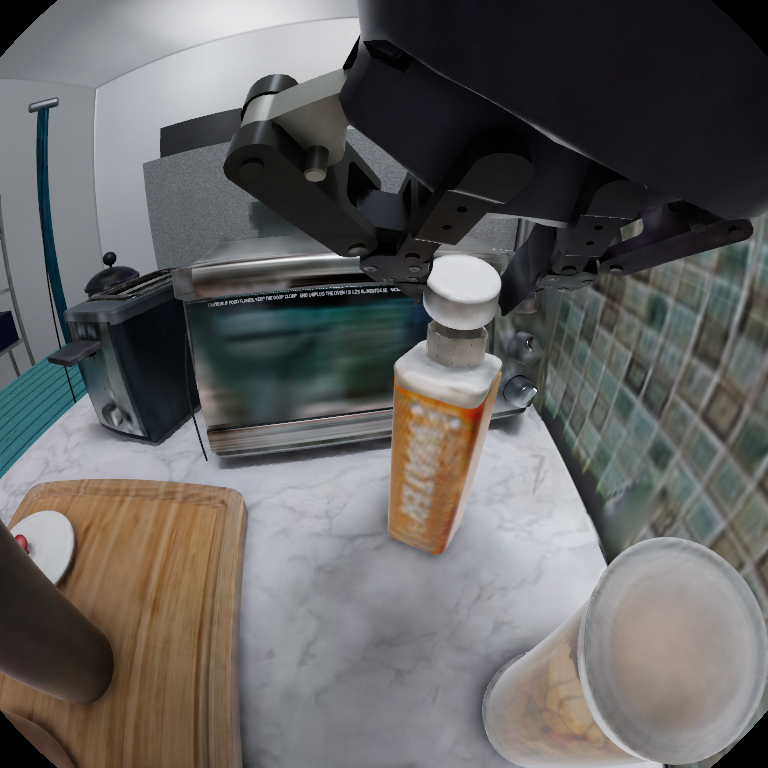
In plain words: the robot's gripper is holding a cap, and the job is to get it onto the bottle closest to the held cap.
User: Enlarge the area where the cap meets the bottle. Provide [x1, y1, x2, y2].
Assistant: [370, 250, 510, 390]
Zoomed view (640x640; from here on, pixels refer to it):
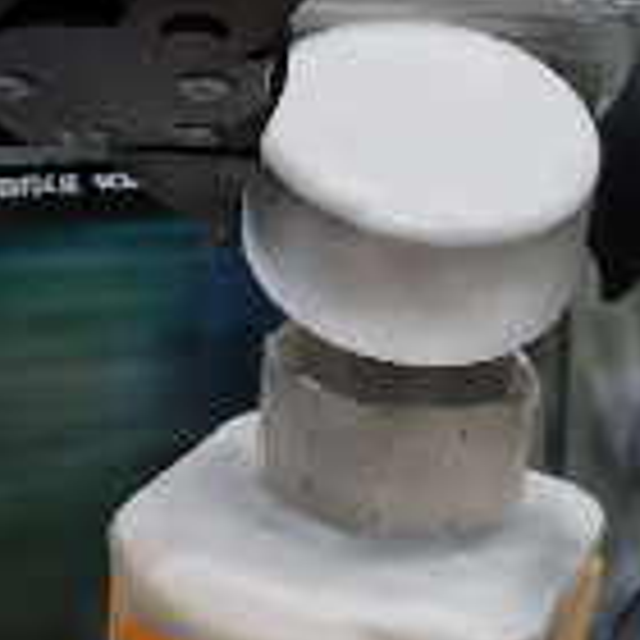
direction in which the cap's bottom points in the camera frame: [0.03, 0.56, 0.83]
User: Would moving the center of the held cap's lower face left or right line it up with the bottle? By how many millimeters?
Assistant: 1 mm right
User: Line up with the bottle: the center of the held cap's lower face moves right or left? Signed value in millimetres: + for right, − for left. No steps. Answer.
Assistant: +1
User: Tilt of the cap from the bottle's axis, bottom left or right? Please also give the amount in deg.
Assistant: 3 degrees left
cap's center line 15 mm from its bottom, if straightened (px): x=422, y=130
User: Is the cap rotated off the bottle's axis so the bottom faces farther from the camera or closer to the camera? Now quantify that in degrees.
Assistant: 26 degrees farther
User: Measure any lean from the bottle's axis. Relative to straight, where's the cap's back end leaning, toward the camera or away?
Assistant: It's leaning toward the camera.
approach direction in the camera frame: [-0.03, 0.86, 0.50]
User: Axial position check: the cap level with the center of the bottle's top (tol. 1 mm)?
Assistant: no
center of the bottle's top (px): x=403, y=358
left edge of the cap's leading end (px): x=241, y=221
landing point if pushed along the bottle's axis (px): x=394, y=374
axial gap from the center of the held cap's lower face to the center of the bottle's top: 17 mm
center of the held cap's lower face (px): x=409, y=247
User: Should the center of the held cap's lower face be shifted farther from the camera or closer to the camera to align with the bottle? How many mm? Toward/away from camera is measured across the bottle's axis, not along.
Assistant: 7 mm farther
